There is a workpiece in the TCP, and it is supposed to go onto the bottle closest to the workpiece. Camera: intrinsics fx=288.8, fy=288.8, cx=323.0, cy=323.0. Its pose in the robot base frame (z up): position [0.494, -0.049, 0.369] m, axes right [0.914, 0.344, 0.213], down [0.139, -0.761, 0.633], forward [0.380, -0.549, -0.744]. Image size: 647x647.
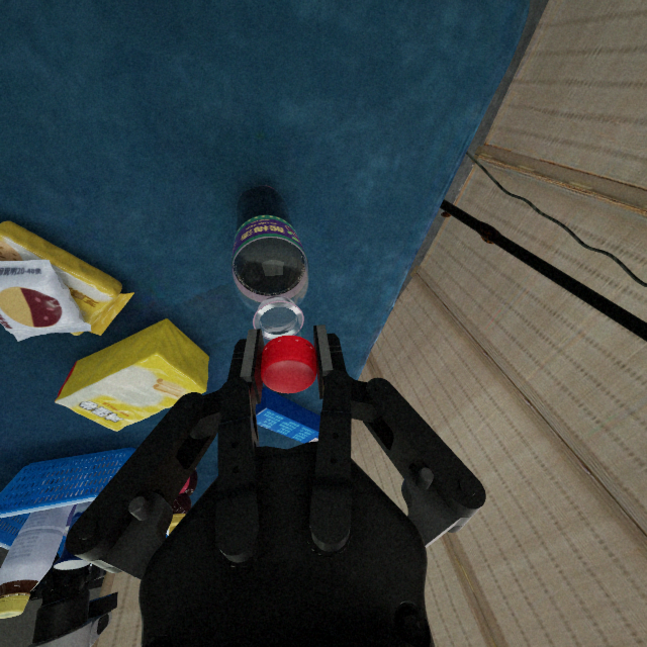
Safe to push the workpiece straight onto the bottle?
No. Swing the workpiece's back end 7.6° to the right, pivoting on its leading end. Shift the workpiece 3.0 mm to the left. Then slide it straight on.

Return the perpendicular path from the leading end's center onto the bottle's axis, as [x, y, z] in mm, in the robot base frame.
[-2.9, -0.8, 0.0]

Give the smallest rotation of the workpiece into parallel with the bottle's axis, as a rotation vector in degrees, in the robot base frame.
[-2, 8, 0]

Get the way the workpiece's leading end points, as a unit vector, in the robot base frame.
[0.13, 0.03, -0.99]
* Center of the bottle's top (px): (281, 338)
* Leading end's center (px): (289, 354)
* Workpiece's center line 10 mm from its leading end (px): (289, 367)
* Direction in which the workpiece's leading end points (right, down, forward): [-0.08, -0.63, 0.77]
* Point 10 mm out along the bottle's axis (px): (283, 350)
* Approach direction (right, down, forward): [-0.21, -0.63, 0.74]
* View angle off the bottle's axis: 42.9°
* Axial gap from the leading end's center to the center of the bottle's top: 14.0 mm
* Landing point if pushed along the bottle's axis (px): (286, 338)
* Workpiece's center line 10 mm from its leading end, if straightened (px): (291, 367)
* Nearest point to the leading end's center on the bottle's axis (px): (284, 355)
